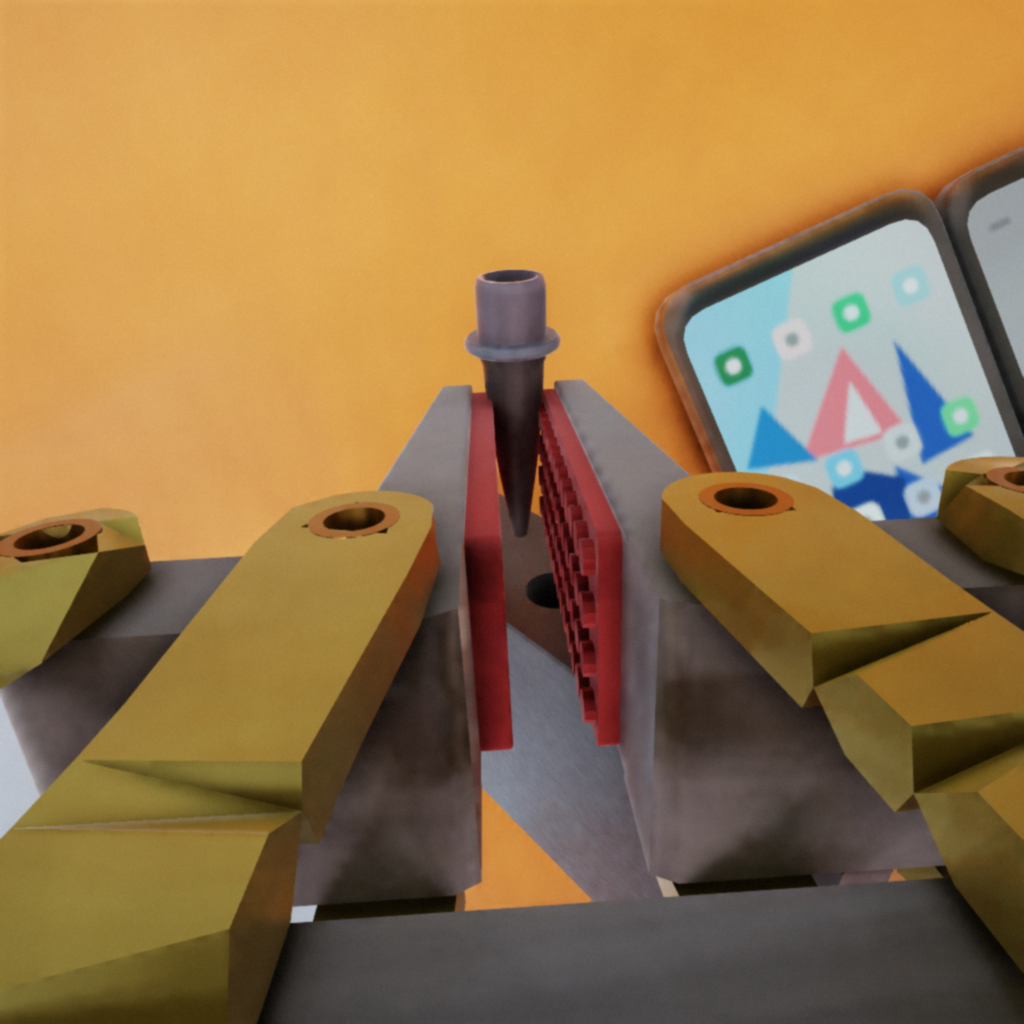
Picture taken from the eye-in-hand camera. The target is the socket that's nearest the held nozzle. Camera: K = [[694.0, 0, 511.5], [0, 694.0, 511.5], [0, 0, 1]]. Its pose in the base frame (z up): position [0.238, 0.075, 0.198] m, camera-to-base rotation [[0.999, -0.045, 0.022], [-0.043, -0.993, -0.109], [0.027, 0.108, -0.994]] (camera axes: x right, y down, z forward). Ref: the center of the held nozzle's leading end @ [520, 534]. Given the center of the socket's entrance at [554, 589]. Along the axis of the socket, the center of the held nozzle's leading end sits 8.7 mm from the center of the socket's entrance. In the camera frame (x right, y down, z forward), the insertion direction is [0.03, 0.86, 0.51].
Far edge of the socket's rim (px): [554, 572]
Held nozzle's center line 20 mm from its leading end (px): [515, 423]
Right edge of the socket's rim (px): [584, 589]
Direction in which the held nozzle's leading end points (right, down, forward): [0.04, 0.86, 0.51]
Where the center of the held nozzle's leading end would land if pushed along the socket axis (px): [521, 577]
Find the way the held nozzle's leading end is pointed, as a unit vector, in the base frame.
[0.01, -0.91, -0.41]
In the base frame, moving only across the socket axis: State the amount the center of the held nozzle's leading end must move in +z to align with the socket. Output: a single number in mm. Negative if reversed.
3.6
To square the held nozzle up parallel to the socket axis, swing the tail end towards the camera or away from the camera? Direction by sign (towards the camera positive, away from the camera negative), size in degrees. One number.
0
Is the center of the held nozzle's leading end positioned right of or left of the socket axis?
Left
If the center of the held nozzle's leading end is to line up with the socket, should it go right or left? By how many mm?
5.7 mm right
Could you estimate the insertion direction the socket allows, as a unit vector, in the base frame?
[0.00, -0.91, -0.41]
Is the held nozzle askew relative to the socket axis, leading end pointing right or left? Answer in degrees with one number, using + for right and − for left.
1
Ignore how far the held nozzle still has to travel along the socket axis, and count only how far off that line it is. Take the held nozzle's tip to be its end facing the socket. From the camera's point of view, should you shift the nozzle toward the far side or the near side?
The near side
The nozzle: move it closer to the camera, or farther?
Closer
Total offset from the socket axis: 6.7 mm
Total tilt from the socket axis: 1 degree
